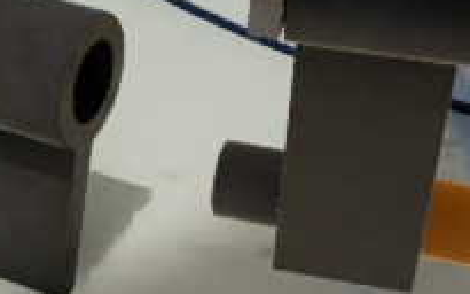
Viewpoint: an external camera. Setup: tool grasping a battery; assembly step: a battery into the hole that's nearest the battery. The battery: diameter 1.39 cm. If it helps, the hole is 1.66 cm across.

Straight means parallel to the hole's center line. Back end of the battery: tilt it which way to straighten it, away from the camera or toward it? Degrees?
Toward the camera, 12.6°
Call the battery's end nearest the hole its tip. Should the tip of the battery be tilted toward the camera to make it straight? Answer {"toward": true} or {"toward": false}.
{"toward": false}
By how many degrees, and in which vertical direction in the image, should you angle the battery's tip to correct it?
5.9° up
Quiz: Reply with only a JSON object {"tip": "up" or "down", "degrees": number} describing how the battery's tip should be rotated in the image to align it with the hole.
{"tip": "up", "degrees": 5.9}
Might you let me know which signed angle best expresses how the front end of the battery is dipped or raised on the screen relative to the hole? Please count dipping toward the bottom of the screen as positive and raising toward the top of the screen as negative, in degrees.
+5.9°
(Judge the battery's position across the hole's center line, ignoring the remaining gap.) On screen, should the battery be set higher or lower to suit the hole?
higher
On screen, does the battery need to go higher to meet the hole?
Yes
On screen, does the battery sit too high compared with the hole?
No
